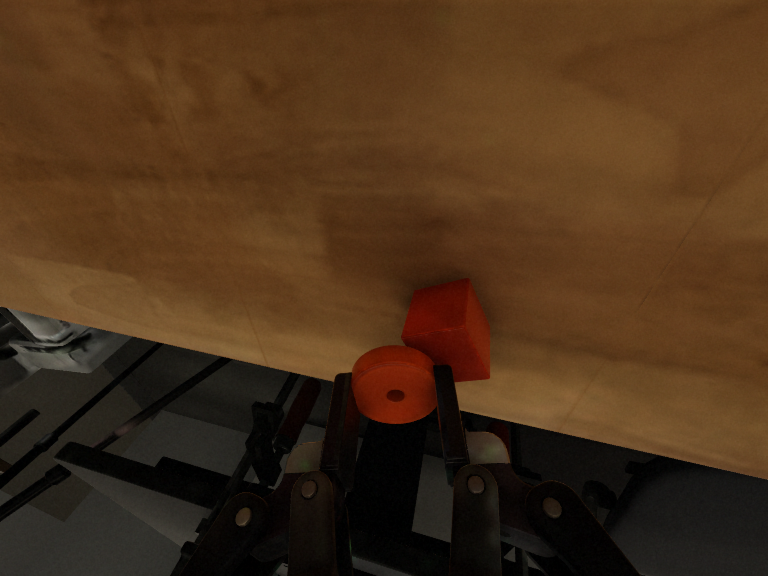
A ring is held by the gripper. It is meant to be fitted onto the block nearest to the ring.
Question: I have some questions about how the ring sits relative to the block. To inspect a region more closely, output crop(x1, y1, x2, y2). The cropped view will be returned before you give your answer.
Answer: crop(240, 230, 500, 490)
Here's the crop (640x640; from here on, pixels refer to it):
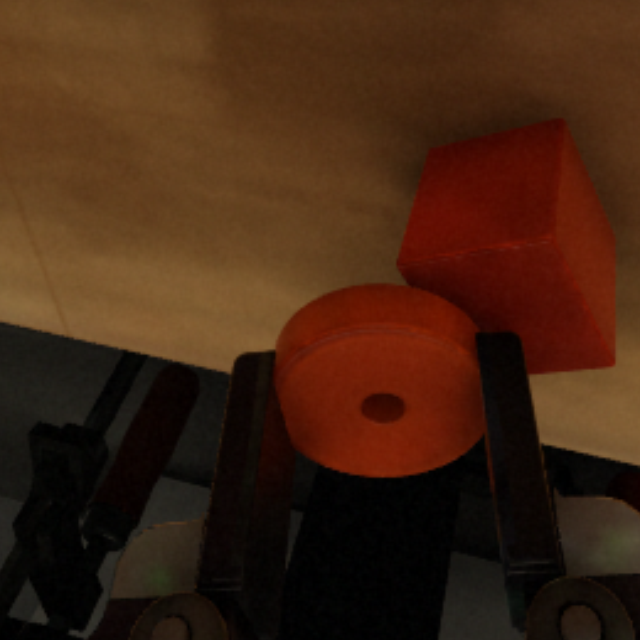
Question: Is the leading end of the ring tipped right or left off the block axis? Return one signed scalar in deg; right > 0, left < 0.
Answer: -12
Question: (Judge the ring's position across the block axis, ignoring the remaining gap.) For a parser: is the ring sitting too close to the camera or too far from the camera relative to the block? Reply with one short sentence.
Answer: It is too far from the camera.
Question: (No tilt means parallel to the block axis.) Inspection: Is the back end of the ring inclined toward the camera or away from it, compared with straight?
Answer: The back end is inclined 8° toward the camera.
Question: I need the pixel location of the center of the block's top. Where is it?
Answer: [505, 318]
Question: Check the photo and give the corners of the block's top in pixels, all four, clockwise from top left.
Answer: [391, 264], [553, 236], [618, 371], [467, 384]
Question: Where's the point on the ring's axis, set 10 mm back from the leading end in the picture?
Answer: [380, 408]
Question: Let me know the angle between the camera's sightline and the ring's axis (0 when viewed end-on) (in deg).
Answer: 47 degrees
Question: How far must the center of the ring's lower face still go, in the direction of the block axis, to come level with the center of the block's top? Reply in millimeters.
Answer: 8.6 mm
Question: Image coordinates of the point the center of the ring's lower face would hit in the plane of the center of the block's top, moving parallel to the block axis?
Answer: [391, 322]
